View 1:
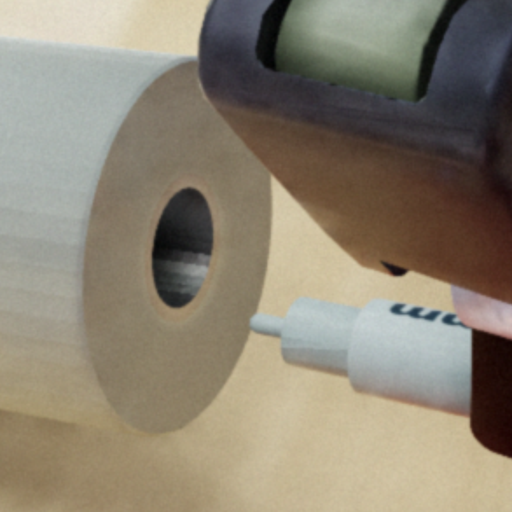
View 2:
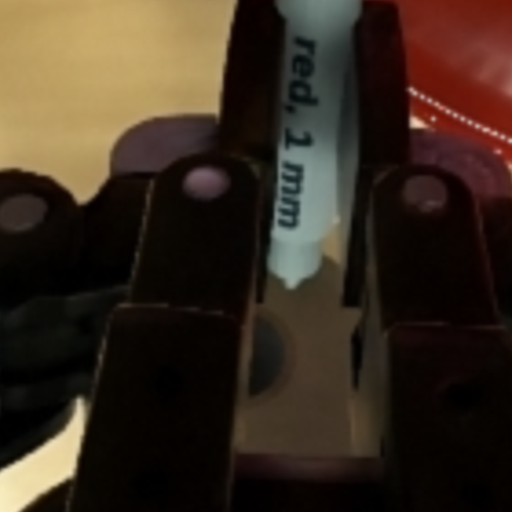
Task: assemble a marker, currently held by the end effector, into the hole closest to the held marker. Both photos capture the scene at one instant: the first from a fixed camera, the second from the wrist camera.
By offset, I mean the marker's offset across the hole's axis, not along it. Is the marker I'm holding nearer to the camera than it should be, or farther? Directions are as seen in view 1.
It's nearer than it should be.

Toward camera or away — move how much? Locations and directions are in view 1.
3.7 mm away from the camera.

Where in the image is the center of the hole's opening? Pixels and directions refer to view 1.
[183, 248]

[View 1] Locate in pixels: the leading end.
[250, 321]

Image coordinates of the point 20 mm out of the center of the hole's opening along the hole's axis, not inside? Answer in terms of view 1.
[321, 268]

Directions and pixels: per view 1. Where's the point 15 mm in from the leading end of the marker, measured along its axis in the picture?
[357, 343]

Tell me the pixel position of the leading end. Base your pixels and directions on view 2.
[290, 285]

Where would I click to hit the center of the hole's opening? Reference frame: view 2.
[236, 354]

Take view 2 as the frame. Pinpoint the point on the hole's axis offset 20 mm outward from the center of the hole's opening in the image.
[239, 275]

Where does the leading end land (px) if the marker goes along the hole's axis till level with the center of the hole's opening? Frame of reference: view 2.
[287, 336]

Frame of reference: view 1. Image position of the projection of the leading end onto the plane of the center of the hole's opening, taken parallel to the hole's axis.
[160, 307]
